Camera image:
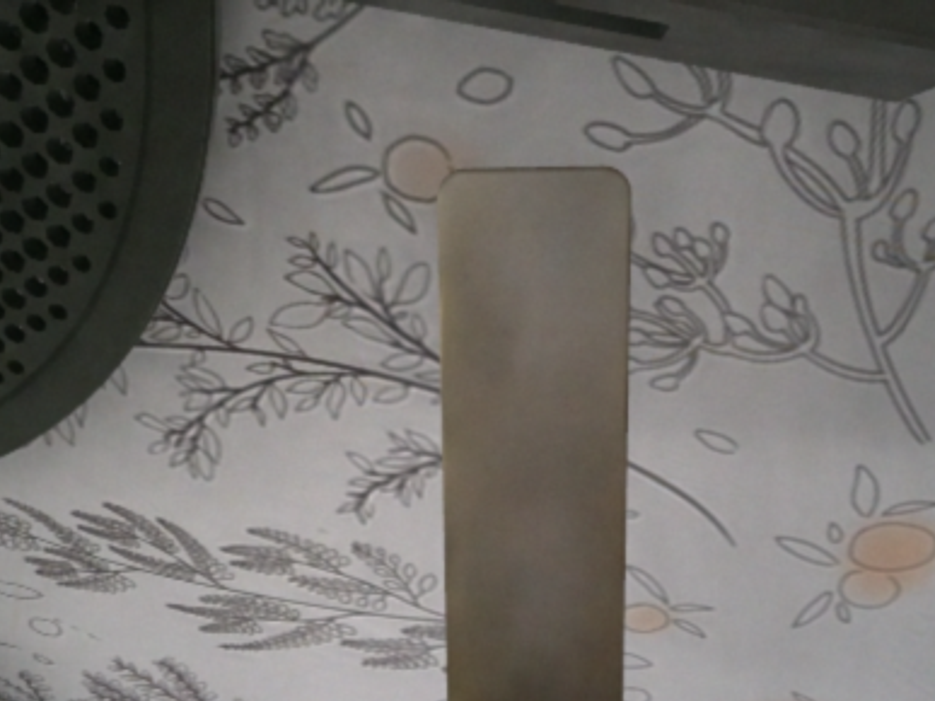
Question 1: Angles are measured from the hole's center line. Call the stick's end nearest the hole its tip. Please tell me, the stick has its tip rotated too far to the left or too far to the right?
Too far to the left.
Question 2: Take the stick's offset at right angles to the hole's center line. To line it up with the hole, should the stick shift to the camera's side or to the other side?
the camera's side
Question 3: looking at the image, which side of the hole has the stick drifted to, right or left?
right
